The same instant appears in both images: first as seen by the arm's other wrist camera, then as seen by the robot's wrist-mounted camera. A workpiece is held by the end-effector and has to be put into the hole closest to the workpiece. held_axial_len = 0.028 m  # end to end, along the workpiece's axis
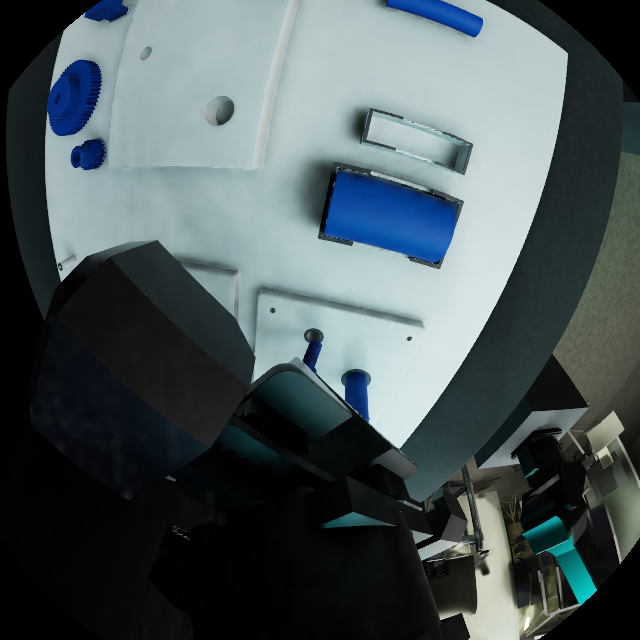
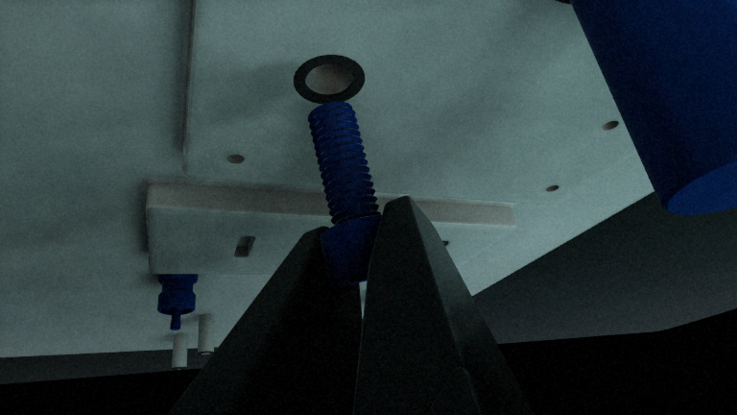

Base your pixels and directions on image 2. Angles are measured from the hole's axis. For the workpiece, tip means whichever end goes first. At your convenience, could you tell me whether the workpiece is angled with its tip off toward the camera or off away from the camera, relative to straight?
Toward

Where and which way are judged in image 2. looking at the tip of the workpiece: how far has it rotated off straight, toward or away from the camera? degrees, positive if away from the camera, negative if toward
-12°

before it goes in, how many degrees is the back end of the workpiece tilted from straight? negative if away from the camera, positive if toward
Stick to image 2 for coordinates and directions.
-12°

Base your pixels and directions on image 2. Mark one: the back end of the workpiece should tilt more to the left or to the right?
left

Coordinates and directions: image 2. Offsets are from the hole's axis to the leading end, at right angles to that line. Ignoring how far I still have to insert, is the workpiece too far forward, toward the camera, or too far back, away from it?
It's too far forward.
